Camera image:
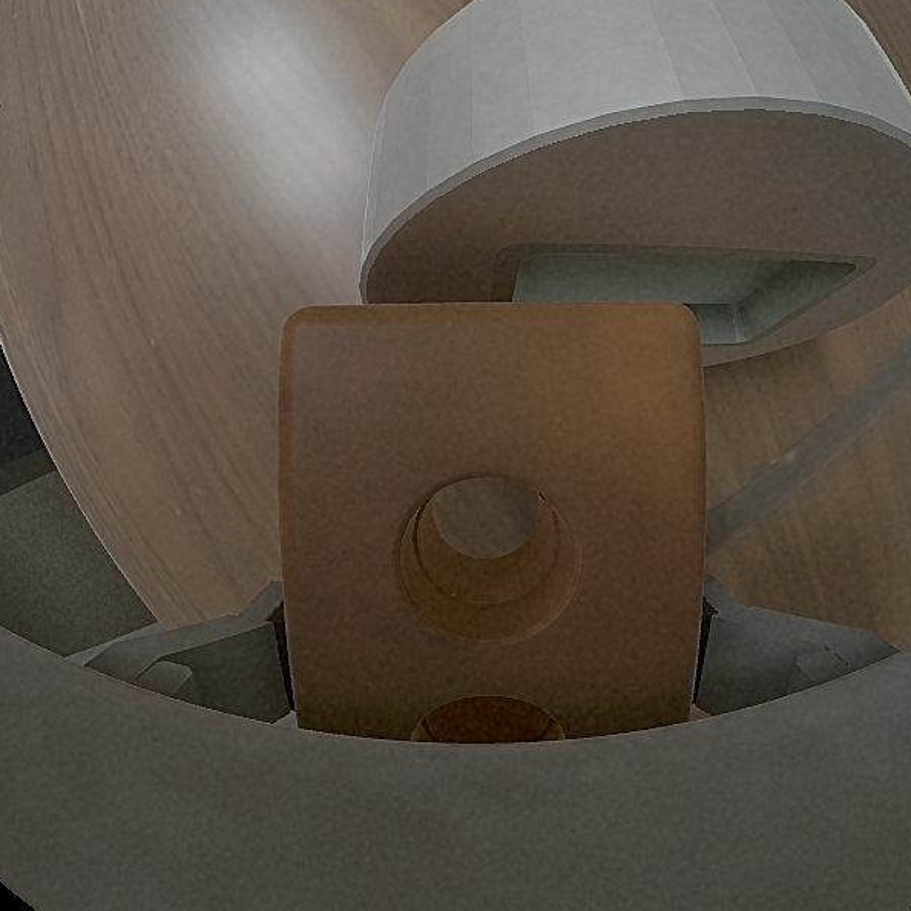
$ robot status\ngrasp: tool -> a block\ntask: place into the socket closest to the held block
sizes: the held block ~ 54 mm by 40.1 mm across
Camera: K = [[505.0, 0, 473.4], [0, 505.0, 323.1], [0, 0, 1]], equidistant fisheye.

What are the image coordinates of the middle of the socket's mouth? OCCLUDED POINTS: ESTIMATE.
(669, 310)
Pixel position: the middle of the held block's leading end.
(489, 328)
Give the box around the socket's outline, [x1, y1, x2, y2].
[501, 252, 863, 347]
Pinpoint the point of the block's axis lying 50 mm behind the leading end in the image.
(492, 637)
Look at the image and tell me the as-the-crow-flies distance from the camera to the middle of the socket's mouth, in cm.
9.4 cm
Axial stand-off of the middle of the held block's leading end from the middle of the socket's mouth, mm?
5.0 mm
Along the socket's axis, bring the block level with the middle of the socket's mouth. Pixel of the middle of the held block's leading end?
(488, 298)
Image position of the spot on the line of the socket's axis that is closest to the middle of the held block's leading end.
(672, 337)
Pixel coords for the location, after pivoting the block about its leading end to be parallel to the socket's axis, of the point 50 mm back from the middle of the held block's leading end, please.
(495, 652)
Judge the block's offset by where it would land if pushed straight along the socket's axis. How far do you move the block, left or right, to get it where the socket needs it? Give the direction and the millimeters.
30.5 mm right
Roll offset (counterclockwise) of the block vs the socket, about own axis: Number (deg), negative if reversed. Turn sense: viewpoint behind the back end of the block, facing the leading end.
+2
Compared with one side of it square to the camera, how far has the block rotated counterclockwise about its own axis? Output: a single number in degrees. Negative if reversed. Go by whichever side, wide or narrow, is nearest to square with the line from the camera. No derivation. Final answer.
-1
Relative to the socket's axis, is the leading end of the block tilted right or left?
Right
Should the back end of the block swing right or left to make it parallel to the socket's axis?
Right
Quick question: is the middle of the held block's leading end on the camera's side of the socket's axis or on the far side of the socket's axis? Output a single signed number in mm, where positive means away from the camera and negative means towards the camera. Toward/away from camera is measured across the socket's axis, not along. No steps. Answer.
-14.2
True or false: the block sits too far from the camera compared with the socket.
False
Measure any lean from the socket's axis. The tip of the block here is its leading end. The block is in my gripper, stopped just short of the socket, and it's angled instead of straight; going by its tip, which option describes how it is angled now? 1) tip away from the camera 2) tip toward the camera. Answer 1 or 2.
2
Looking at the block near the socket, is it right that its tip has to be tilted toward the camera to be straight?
No
